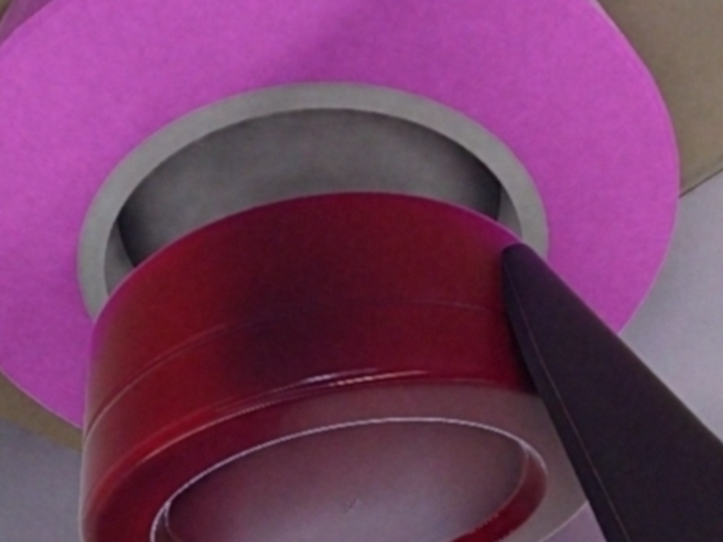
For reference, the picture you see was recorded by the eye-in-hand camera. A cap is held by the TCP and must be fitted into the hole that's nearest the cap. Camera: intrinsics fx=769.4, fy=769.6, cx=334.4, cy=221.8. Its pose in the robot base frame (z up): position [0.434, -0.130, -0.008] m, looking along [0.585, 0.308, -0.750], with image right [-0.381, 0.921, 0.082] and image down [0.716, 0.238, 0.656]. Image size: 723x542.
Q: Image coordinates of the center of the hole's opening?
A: [317, 283]

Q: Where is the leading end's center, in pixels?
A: [326, 355]

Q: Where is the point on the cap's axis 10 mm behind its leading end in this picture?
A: [341, 448]

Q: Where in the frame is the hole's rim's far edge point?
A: [329, 406]

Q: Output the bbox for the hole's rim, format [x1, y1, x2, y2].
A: [105, 107, 522, 407]

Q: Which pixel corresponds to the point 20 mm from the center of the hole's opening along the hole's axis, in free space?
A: [331, 439]

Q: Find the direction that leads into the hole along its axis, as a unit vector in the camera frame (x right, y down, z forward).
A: [-0.08, -0.66, 0.75]

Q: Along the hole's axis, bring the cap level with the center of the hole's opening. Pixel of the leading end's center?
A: [318, 270]

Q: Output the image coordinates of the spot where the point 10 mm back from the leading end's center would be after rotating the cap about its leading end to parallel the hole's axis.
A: [334, 444]

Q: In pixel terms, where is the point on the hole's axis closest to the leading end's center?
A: [325, 368]

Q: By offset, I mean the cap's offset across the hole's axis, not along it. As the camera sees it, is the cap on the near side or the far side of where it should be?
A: the near side

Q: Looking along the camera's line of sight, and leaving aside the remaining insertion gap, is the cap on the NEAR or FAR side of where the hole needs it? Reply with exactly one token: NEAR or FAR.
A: NEAR

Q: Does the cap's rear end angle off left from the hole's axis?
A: No

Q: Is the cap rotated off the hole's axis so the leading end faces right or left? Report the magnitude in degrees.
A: 3 degrees left

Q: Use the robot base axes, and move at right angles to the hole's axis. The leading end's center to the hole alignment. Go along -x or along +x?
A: +x

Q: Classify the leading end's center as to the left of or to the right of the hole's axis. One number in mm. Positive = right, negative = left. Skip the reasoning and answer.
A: +0.2

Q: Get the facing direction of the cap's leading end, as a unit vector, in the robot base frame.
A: [-0.05, -0.09, -0.99]

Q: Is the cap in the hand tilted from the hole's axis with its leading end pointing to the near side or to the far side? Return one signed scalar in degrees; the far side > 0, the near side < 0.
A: -5

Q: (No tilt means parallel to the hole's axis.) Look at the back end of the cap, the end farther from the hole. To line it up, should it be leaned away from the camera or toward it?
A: Toward it

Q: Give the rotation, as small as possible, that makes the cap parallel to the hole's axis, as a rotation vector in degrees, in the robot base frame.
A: [5, -3, 0]
